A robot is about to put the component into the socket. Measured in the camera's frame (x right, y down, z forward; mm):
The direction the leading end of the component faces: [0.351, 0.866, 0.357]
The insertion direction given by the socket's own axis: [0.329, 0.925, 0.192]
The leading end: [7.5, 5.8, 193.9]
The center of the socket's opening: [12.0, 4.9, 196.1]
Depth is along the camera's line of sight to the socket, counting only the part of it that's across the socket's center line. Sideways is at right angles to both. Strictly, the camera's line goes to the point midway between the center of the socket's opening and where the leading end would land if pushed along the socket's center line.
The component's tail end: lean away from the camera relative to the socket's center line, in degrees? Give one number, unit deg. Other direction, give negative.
-10
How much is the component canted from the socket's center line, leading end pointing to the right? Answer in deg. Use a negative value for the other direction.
+2
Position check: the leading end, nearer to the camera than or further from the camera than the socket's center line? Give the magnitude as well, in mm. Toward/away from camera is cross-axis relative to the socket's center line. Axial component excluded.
nearer, 2.2 mm
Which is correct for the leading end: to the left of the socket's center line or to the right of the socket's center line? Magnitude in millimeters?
left, 4.5 mm
